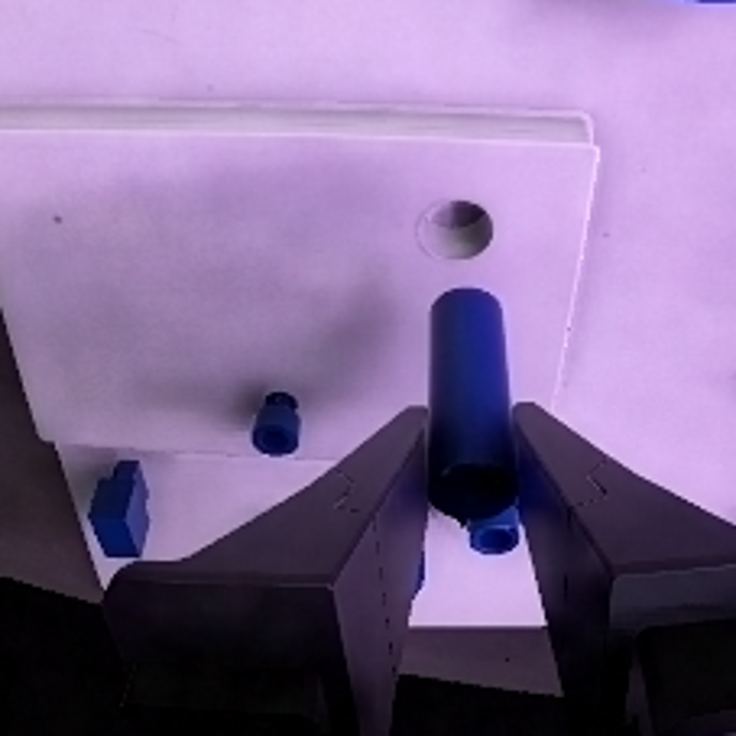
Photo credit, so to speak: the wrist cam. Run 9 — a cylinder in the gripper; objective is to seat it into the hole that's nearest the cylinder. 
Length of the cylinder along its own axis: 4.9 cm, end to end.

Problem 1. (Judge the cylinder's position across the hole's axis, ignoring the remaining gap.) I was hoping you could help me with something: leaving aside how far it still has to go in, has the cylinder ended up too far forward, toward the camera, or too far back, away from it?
back
